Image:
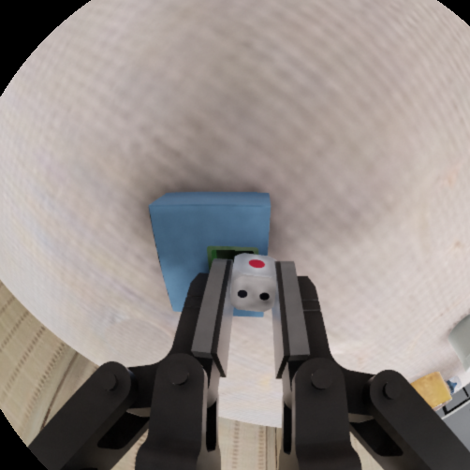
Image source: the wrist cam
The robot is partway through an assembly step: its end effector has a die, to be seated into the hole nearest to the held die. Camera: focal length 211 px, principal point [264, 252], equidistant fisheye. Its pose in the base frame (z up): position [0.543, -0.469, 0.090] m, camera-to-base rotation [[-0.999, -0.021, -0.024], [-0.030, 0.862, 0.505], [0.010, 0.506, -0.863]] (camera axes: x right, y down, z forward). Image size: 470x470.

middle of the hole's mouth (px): [233, 268]
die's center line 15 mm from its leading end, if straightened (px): [252, 296]
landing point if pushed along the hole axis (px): [254, 269]
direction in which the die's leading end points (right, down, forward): [-0.03, -0.46, 0.89]
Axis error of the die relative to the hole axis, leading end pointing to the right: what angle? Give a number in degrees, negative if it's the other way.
-1
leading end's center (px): [253, 271]
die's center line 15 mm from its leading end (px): [253, 294]
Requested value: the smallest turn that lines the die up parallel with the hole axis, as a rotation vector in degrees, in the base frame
[-3, 1, 0]
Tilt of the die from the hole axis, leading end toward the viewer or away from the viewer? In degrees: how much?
away, 3°
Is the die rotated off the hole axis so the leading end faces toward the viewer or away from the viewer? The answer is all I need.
away
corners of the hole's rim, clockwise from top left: [211, 249], [254, 251], [253, 285], [214, 283]
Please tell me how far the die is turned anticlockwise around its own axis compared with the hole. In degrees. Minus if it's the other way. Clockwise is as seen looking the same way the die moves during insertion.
-7
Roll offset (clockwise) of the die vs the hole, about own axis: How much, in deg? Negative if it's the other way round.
7
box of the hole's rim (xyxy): [211, 249, 254, 285]
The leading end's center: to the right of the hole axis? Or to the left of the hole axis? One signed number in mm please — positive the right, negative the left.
8.5
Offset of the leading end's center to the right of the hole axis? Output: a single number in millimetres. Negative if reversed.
8.5
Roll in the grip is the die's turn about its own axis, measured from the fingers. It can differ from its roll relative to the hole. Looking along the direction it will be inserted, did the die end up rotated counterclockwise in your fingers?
No
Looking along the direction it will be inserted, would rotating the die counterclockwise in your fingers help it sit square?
Yes
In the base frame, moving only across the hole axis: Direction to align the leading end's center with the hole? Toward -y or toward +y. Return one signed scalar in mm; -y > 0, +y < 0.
0.1
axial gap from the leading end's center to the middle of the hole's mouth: 1.6 mm
